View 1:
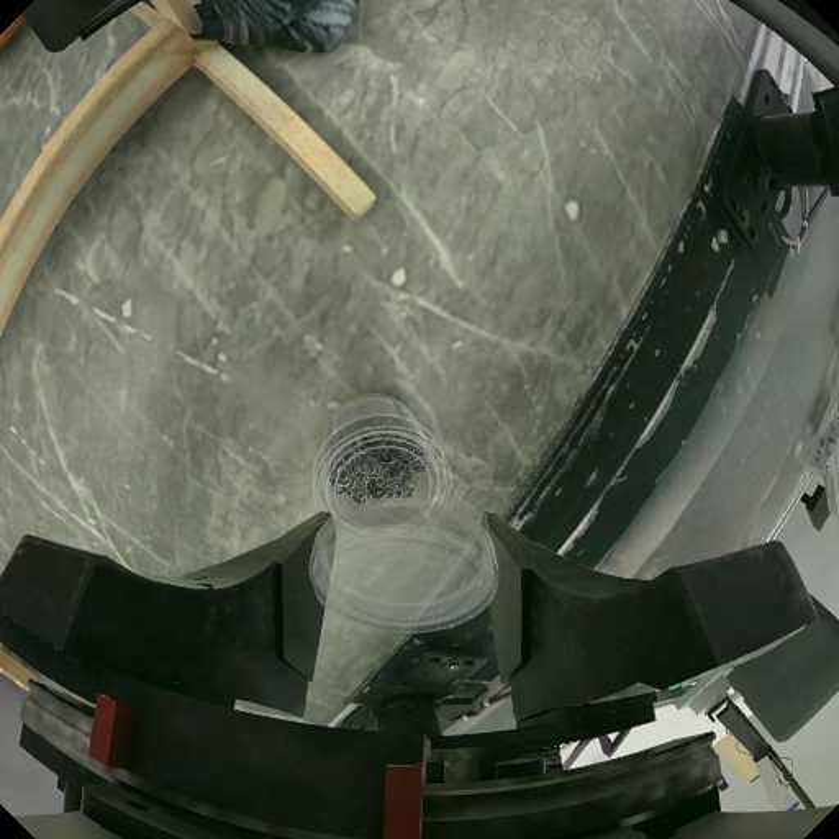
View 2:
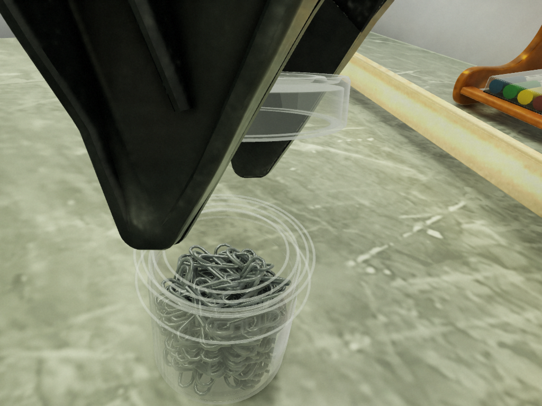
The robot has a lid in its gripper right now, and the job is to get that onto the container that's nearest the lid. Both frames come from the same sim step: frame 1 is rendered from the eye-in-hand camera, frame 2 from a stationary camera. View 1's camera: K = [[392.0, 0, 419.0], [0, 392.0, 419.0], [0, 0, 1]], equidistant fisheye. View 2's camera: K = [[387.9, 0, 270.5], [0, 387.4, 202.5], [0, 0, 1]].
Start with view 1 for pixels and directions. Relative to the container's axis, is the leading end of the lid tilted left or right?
Right
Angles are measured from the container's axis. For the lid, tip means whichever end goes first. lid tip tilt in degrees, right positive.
13.9
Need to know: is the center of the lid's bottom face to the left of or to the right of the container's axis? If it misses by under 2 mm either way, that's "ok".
ok
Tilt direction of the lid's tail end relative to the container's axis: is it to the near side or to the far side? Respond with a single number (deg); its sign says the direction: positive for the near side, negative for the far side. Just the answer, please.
-7.8
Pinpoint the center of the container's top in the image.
(383, 491)
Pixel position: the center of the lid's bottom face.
(404, 560)
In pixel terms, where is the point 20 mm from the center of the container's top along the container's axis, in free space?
(391, 519)
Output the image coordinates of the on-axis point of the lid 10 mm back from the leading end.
(403, 585)
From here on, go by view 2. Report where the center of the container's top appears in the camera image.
(227, 243)
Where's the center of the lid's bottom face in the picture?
(234, 120)
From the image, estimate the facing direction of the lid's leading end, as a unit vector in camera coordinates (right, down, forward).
[-0.03, 0.94, 0.34]
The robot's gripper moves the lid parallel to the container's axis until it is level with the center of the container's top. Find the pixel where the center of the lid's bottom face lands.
(226, 244)
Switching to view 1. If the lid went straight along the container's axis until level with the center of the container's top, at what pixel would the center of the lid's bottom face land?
(385, 491)
